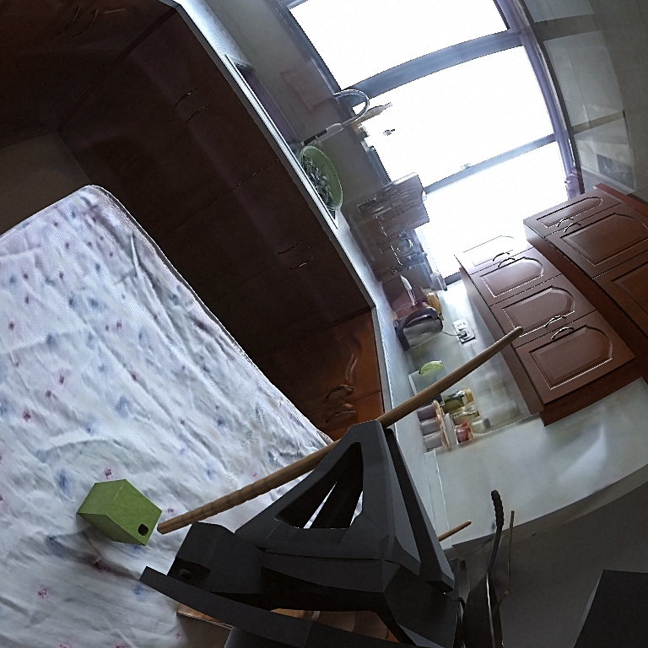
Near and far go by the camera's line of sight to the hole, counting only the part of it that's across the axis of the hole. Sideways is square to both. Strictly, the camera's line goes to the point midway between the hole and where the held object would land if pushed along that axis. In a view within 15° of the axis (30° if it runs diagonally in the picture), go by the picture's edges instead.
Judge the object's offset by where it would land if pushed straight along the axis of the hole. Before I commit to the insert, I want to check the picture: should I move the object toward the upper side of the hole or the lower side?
Move it toward the lower side in the picture.
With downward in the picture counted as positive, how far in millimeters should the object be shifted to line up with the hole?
+1.3 mm
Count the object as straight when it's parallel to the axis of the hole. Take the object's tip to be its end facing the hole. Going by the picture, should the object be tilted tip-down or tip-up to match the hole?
tip-up
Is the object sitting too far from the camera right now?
Yes
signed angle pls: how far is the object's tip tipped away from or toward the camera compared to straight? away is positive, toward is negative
-3°
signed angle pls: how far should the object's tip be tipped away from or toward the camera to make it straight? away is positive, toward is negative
+3°
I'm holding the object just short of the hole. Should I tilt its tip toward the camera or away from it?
Away from the camera.
